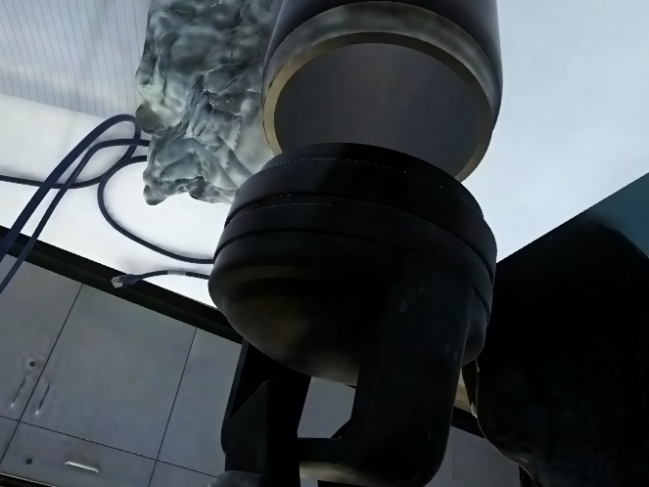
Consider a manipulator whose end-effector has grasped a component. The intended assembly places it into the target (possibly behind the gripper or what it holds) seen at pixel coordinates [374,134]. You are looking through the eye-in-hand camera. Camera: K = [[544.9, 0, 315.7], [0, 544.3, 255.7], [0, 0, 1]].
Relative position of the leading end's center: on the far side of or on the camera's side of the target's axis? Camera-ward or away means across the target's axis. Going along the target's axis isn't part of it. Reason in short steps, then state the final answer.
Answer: Leading end at [364, 217], target at [374, 134]
Gap along the axis ≈ 38.2 mm
Pushed straight in, it lands at [375, 132]
Its miss has a component of 2.6 px towards the camera
Scale that way ≈ 2.23 px/mm
Offset = 2.6 / 2.23 = 1.2 mm
So: camera's side
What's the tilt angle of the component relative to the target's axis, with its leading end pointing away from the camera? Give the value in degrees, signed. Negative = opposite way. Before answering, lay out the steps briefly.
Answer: If it were straight, the component would be seen about 50° from end-on
It's seen about 59° from end-on
Its rear end leans 59 - 50 = 9° away from the camera, so its leading end points towards the camera
So: -9
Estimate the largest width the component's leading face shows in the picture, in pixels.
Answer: 234
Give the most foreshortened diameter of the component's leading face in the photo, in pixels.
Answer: 122
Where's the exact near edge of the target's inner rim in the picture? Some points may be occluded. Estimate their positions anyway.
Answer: [385, 42]
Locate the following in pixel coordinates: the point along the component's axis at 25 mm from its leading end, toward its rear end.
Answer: [348, 292]
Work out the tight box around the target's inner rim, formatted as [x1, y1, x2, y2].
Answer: [274, 42, 479, 202]
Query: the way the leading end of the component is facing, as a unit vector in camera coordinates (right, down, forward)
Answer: [0.23, -0.87, 0.43]
